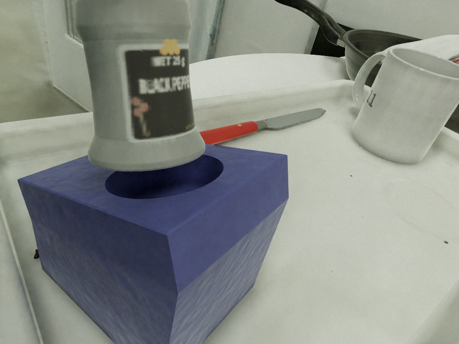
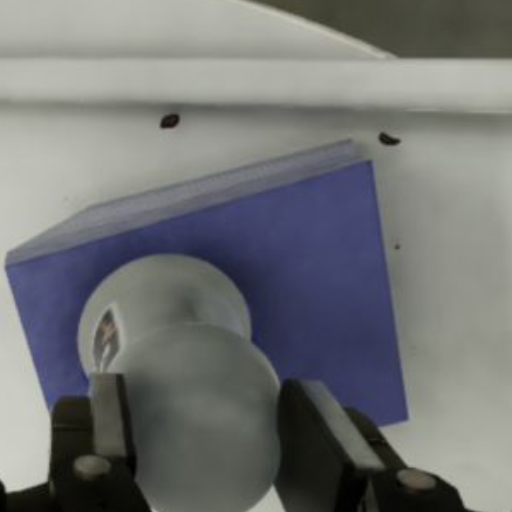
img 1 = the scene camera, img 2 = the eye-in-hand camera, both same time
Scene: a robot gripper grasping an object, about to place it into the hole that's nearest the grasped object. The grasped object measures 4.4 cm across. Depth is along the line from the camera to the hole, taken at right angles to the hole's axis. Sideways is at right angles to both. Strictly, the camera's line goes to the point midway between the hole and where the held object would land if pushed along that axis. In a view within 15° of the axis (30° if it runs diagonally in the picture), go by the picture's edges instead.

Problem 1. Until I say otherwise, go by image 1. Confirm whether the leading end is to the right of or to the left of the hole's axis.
Left
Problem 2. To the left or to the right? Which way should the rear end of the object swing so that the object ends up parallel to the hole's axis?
Left
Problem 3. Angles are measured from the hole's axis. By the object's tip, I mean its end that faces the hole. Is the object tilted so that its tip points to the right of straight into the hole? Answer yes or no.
no
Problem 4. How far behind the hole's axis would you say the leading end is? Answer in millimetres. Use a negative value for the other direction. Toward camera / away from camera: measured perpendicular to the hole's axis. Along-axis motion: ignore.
-5.6
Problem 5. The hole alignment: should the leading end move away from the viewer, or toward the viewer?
Away
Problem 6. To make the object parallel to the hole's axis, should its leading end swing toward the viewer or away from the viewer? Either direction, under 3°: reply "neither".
neither
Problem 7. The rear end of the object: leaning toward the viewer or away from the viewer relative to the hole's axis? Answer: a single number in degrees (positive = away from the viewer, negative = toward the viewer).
1
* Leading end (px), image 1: [149, 153]
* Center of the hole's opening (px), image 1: [165, 172]
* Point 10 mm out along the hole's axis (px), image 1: [161, 150]
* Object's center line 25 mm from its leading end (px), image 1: [142, 88]
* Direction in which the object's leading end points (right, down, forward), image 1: [0.02, 0.94, 0.34]
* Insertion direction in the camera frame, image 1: [0.09, 0.93, 0.37]
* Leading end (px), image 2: [162, 336]
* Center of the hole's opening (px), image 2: [167, 349]
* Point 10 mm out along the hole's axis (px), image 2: [172, 360]
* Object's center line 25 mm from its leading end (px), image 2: [175, 373]
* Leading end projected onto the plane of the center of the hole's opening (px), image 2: [157, 325]
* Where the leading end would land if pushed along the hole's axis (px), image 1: [153, 179]
